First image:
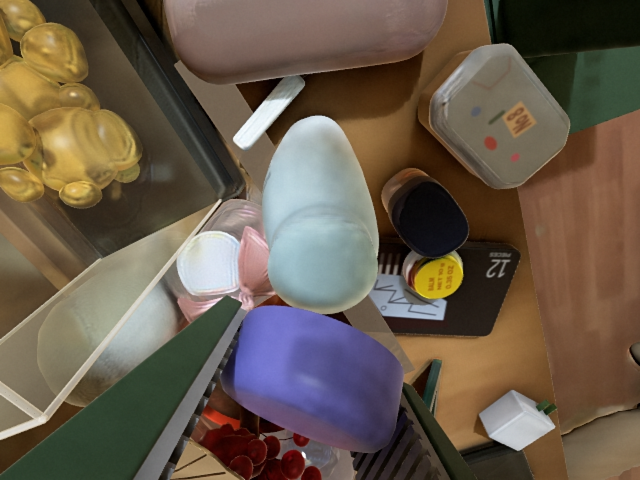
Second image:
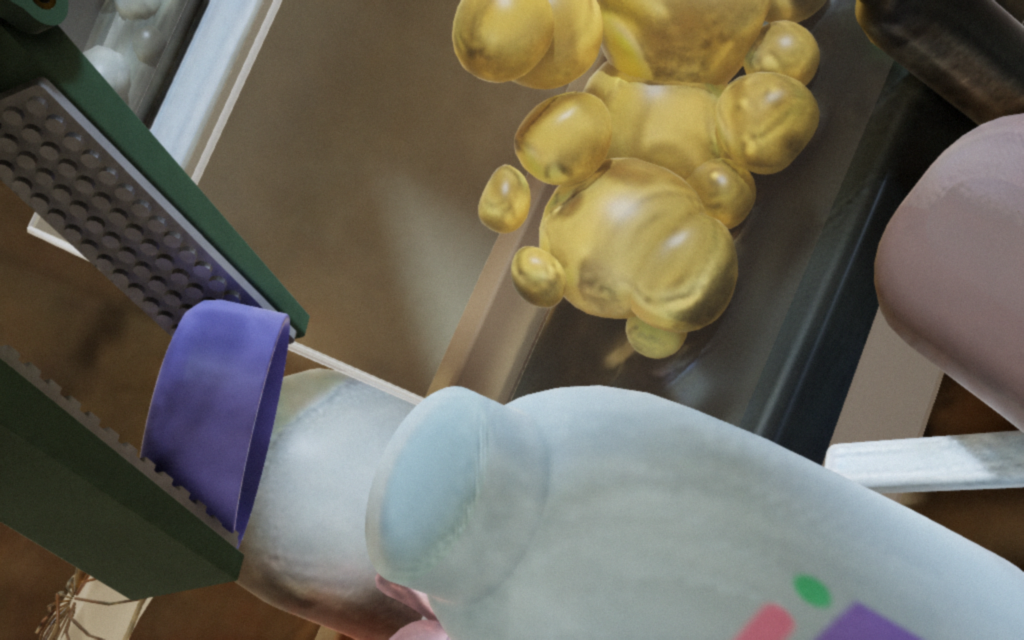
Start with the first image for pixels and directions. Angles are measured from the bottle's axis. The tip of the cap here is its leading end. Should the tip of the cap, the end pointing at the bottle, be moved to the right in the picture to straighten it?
No
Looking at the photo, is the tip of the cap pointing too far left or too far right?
It's pointing too far right.
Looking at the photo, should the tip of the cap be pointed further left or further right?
It should be pointed further left.
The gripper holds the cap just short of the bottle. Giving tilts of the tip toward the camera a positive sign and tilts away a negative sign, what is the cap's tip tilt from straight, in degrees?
+24°
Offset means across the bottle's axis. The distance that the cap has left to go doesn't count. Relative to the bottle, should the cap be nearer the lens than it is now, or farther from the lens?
Nearer
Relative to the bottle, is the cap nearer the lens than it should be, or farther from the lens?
Farther
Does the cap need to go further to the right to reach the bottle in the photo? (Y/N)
Y
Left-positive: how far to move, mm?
-1.0 mm
